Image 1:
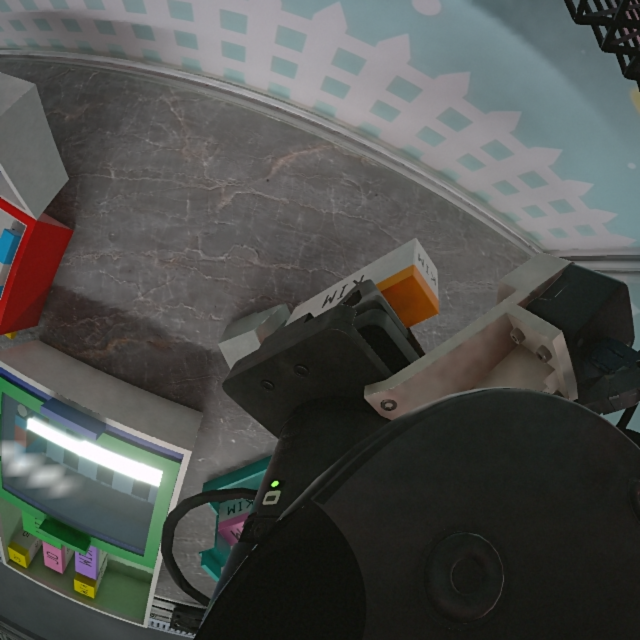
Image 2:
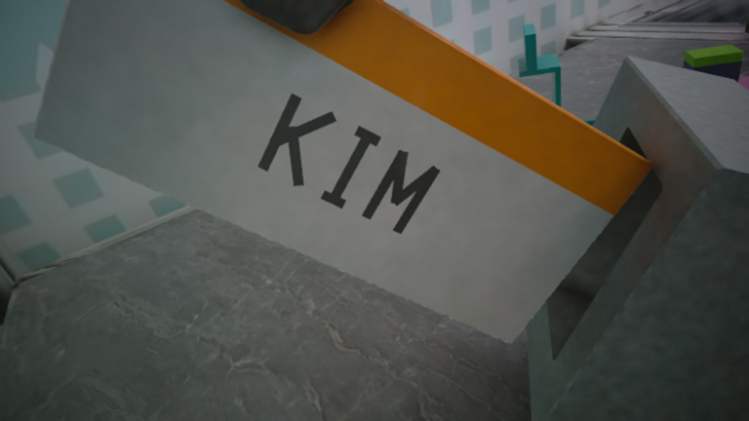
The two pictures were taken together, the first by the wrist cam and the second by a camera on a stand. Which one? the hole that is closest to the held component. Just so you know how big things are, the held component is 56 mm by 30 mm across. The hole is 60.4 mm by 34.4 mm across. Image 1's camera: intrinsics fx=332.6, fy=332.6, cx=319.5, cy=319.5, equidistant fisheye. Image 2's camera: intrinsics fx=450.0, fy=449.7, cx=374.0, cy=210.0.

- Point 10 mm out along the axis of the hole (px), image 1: (296, 343)
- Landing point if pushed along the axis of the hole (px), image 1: (283, 344)
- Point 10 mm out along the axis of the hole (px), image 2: (553, 237)
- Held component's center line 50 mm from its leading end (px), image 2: (393, 153)
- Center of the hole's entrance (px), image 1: (285, 347)
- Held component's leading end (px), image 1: (295, 340)
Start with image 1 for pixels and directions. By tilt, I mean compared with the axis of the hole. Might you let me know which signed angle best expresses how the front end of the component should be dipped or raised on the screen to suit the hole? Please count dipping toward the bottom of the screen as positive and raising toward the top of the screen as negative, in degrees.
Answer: -5.3°
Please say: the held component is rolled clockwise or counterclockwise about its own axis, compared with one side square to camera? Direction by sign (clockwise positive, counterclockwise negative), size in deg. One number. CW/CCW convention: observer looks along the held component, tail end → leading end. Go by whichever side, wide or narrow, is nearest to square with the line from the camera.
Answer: -24.3
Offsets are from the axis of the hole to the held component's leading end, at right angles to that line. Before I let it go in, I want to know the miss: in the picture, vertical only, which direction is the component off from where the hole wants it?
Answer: Up
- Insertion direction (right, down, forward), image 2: [0.96, 0.26, -0.11]
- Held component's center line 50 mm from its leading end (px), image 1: (343, 315)
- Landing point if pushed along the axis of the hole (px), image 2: (595, 247)
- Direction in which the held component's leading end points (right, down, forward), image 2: [0.88, 0.42, 0.23]
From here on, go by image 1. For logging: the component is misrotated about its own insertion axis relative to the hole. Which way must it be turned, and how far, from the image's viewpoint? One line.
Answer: clockwise 14.8 degrees
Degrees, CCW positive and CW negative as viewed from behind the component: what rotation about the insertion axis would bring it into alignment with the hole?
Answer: -14.8°
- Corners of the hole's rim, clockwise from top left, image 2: (627, 125), (664, 187), (553, 363), (544, 283)
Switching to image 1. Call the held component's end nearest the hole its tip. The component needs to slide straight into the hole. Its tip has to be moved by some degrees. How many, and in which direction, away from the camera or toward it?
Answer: 21.3 degrees, toward the camera.
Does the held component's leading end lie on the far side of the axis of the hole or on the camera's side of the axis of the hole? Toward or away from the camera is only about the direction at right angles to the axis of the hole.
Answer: Camera's side
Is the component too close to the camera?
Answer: Yes.
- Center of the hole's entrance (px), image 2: (589, 247)
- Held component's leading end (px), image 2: (552, 235)
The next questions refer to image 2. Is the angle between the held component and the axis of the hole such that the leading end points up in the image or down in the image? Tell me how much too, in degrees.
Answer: Down, 10.7°
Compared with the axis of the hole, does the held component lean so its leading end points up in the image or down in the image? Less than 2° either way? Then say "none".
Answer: Down
